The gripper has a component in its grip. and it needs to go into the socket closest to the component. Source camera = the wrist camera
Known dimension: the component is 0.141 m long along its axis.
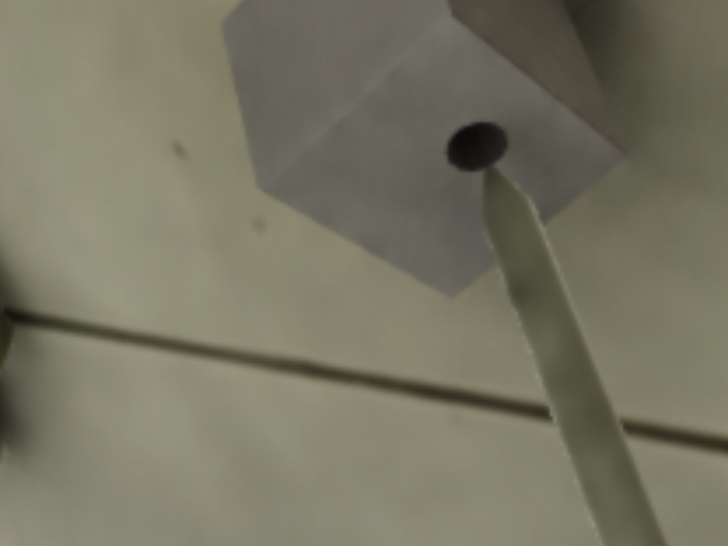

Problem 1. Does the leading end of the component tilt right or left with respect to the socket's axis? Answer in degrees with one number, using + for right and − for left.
-1

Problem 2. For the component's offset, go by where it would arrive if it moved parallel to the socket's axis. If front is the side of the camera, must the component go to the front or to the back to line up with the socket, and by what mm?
To the back, 3.3 mm.
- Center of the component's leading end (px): [490, 169]
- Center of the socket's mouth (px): [477, 147]
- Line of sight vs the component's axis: 46°
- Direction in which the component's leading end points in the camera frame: [-0.29, -0.81, 0.52]

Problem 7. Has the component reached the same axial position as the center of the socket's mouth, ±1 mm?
No
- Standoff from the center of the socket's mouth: 6.7 mm
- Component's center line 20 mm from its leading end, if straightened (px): [547, 327]
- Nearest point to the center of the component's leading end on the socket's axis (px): [494, 194]
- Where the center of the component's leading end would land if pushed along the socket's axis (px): [473, 121]
